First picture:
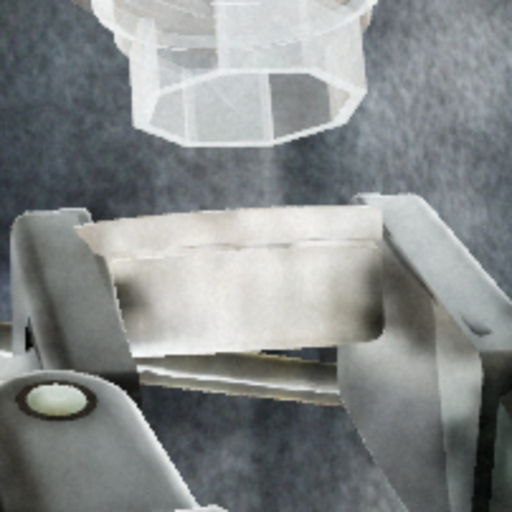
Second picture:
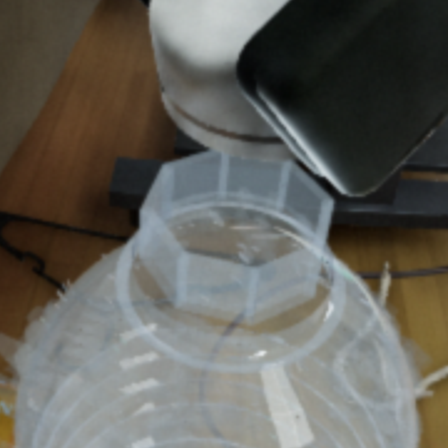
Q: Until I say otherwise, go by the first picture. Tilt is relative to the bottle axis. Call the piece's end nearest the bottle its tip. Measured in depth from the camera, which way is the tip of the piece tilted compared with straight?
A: Toward the camera
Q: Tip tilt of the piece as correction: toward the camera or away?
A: As correction, the tip should be tilted 14° away from the camera.
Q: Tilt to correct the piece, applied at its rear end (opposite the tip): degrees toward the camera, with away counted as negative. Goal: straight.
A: 14°
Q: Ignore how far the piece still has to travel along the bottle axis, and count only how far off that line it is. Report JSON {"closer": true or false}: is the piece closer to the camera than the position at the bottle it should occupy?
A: {"closer": true}
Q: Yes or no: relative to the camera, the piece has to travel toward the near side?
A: No
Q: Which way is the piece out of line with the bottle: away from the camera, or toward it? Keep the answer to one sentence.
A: It is out of line toward the camera.
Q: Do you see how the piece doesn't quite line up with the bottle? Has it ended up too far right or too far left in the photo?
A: It's ended up too far left.
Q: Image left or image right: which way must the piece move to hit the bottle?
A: Image right
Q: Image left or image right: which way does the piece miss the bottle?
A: Image left
